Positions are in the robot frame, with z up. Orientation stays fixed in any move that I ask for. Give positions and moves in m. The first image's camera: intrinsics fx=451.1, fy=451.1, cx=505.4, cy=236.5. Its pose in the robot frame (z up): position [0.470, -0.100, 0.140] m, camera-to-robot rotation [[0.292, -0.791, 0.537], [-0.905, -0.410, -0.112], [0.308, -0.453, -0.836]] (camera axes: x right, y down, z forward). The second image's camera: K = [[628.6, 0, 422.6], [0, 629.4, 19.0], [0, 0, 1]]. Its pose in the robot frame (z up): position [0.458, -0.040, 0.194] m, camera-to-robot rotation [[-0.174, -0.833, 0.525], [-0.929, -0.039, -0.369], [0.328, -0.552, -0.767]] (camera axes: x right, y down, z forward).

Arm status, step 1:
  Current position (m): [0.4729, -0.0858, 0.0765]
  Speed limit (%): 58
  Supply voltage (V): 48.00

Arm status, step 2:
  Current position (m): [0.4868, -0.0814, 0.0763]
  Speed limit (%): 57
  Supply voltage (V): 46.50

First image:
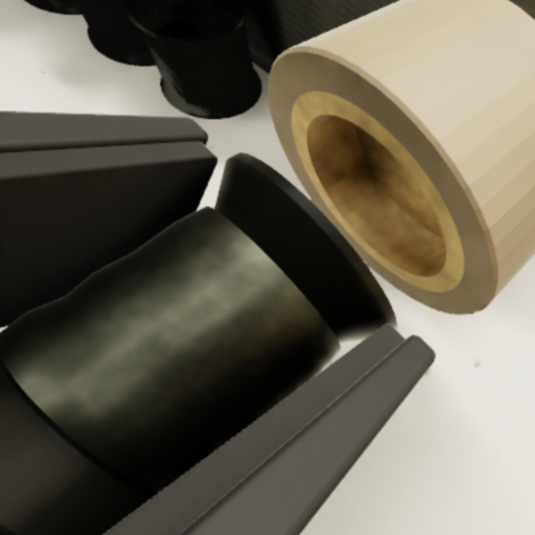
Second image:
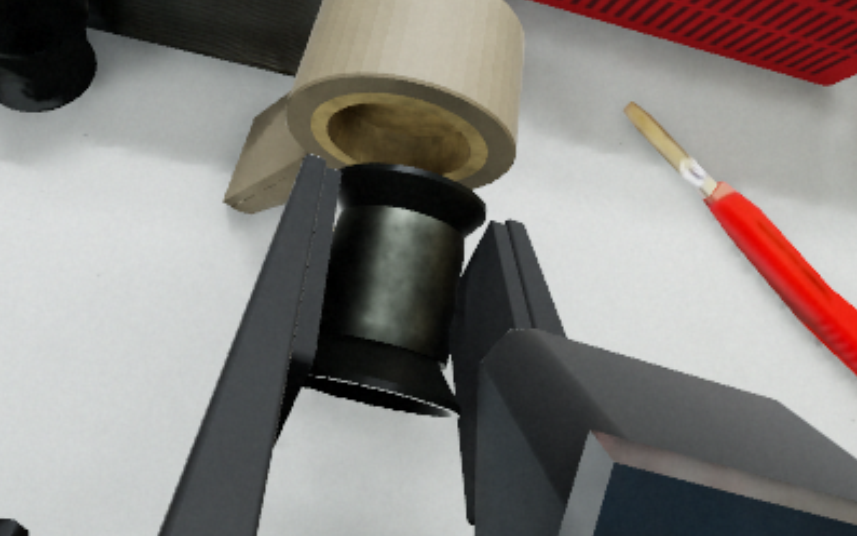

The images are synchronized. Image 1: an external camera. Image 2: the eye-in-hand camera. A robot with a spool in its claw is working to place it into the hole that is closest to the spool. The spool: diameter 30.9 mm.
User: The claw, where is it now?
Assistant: [0.4868, -0.0814, 0.0763]

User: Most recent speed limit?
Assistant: 57%

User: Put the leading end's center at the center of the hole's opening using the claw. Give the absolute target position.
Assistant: [0.5010, -0.0835, 0.0701]

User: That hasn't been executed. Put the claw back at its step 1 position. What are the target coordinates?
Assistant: [0.4729, -0.0858, 0.0765]
